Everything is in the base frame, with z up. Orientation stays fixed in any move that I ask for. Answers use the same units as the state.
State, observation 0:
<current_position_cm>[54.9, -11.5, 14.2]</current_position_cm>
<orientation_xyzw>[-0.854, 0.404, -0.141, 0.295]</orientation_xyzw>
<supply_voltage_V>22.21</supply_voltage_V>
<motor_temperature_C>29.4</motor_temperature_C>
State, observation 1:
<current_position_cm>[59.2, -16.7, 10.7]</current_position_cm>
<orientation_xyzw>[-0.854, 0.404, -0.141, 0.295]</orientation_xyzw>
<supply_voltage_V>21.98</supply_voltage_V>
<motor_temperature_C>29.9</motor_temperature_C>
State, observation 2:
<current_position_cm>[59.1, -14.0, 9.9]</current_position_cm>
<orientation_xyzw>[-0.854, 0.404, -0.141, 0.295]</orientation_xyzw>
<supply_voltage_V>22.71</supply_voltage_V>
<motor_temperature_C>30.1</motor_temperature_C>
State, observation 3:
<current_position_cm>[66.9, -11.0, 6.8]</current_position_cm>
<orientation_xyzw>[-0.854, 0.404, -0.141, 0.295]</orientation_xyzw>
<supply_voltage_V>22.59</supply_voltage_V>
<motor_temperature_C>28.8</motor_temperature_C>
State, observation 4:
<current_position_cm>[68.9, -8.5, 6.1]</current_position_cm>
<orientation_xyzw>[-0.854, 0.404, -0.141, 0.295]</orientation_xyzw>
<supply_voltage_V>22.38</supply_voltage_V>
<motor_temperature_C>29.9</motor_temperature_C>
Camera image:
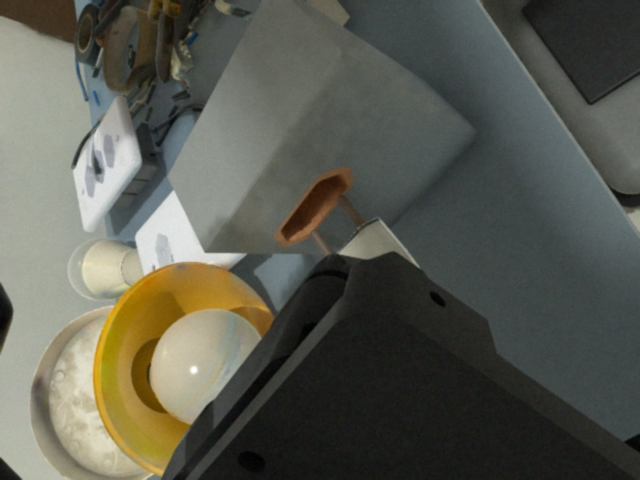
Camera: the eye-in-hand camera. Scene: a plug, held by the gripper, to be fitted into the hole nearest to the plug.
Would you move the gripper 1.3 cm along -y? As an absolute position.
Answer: [68.9, -9.8, 6.1]
